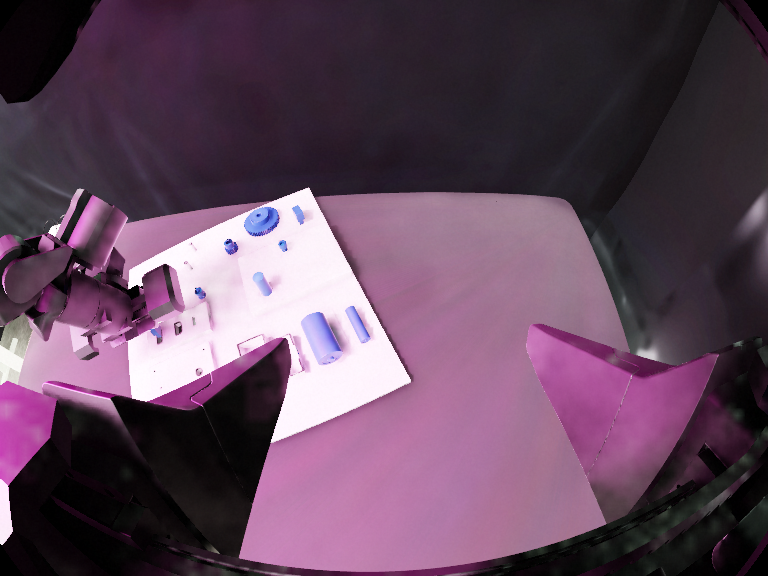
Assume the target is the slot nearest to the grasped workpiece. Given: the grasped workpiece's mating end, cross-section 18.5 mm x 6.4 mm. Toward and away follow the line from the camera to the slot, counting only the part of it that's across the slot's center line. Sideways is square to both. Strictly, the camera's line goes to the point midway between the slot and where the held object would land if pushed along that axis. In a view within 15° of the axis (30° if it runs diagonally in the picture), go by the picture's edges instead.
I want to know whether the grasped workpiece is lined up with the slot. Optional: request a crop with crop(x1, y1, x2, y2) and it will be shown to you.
crop(100, 290, 200, 390)
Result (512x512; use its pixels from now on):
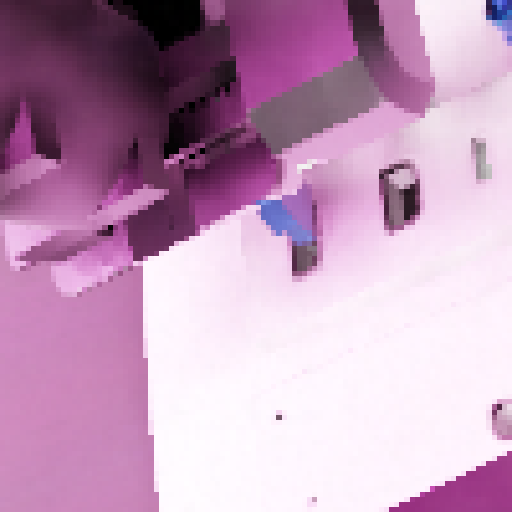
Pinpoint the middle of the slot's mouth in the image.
[304, 241]
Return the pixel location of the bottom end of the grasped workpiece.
[306, 216]
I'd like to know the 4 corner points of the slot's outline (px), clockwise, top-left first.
[292, 218], [311, 208], [316, 265], [297, 274]
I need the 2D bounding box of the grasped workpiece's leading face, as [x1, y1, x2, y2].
[296, 186, 316, 246]
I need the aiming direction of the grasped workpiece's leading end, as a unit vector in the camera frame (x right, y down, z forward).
[0.04, 0.54, 0.84]
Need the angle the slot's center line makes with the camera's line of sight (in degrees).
46
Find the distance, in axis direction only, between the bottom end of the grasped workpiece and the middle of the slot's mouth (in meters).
0.0012
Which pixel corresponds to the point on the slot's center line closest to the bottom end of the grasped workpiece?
[302, 239]
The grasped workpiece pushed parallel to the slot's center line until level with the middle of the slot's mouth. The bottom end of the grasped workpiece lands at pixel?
[308, 218]
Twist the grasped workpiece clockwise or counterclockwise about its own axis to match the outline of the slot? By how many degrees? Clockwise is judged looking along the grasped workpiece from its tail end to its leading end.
Unclear from this view: probably between 22° clockwise and 7° counterclockwise. A closer look or another angle would help.
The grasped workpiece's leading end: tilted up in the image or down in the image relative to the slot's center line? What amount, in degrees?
Can't tell exactly from this view: probably between 18° up and 9° down. I'd look again from closer, or from another side.
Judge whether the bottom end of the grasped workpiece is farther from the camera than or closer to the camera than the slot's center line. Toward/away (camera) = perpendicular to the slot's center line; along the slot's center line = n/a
Farther
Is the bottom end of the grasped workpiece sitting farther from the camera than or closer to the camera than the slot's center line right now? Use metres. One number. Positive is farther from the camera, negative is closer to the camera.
+0.0038
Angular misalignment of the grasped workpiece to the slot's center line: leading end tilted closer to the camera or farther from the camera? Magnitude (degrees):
Hard to tell from this view: probably between 14° closer and 14° farther. A closer look or another angle would help.
